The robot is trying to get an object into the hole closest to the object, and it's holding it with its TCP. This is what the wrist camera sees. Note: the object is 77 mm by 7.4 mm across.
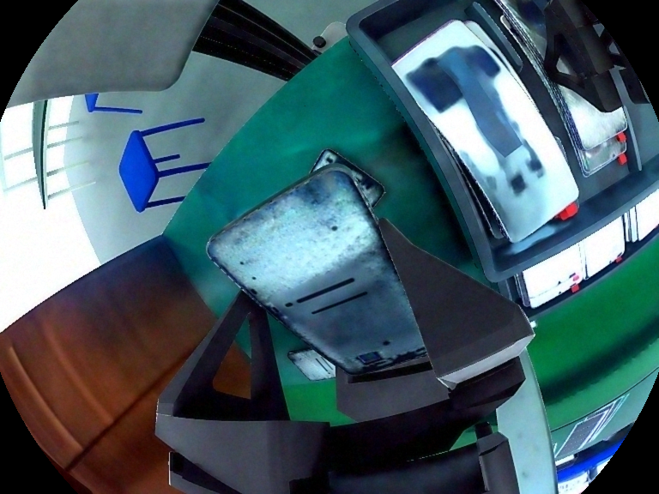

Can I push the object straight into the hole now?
Not yet. Swing the object's tail end 16 degrees toward the bottom of the picture, pivoting on its leading end. Roll it 9 degrees clockwise, as seen from its tail end. Shift the object 8.8 mm toward the bottom of the picture and 6.8 mm further from the camera. Then guide it straight in.
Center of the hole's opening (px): (387, 371)
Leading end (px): (392, 362)
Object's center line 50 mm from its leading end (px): (370, 337)
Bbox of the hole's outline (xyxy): [347, 354, 433, 383]
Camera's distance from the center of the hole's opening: 22.2 cm
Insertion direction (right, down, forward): [0.60, 0.47, 0.65]
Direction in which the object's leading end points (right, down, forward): [0.49, 0.69, 0.53]
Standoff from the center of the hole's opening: 8.3 mm
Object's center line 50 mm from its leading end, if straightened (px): (363, 355)
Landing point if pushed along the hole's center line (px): (396, 363)
